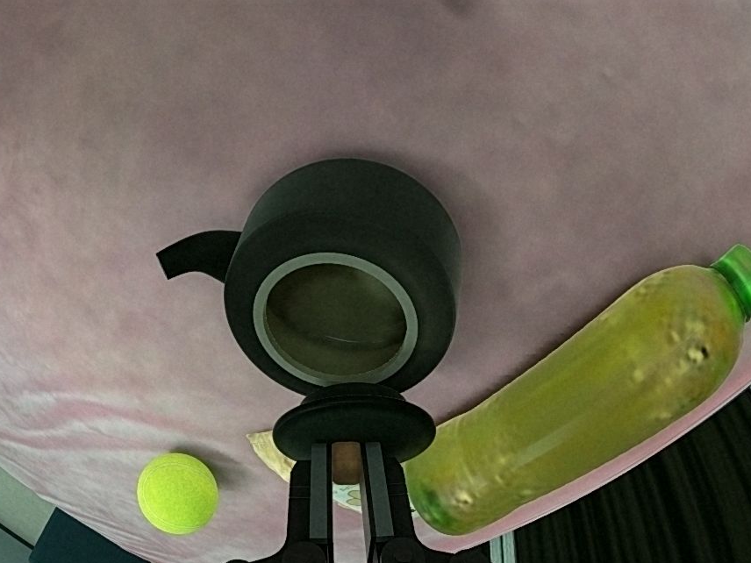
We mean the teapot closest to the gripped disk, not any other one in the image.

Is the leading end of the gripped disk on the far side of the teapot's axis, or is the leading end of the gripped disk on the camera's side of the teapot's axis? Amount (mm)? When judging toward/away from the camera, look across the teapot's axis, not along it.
Far side, 32 mm
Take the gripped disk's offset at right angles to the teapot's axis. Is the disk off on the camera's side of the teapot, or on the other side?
the other side
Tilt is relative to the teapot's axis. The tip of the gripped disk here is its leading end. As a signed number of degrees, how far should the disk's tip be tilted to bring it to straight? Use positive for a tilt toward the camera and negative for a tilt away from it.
-11°
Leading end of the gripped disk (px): [353, 411]
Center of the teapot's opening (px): [333, 328]
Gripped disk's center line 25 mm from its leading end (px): [355, 472]
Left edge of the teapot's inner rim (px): [262, 314]
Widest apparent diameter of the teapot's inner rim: 146 px
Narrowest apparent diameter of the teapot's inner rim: 116 px
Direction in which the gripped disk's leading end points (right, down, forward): [-0.01, -0.77, 0.64]
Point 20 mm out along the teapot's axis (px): [323, 367]
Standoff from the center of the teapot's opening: 7 mm
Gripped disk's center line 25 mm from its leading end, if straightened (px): [344, 464]
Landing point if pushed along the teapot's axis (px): [355, 397]
